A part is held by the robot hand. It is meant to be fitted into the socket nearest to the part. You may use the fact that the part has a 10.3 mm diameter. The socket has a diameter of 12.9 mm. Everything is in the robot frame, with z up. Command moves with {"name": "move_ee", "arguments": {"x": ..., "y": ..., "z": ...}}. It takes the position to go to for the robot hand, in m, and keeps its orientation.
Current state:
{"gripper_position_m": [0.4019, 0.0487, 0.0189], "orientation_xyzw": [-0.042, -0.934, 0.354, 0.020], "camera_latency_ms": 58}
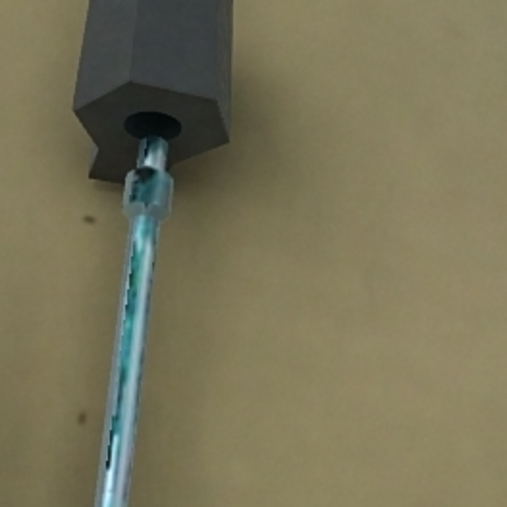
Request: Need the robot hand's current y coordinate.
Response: 0.0487 m
